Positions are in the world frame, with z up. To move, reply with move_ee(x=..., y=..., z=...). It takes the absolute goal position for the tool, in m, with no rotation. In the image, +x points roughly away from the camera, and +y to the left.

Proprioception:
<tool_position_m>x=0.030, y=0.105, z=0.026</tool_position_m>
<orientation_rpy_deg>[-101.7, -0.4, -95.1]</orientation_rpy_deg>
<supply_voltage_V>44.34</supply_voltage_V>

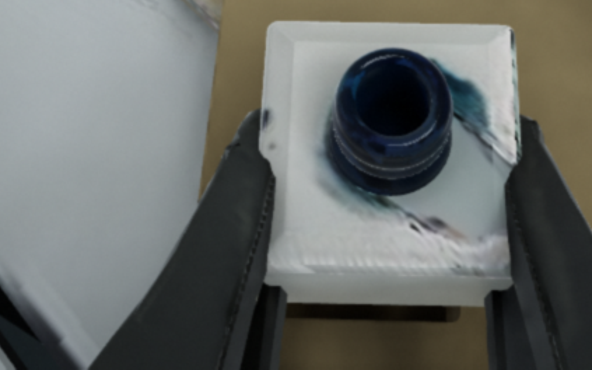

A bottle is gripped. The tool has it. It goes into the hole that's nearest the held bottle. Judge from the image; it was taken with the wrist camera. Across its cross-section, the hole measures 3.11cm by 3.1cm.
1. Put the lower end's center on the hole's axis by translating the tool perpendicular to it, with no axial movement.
move_ee(x=0.033, y=0.108, z=0.026)

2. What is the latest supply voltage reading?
44.34 V
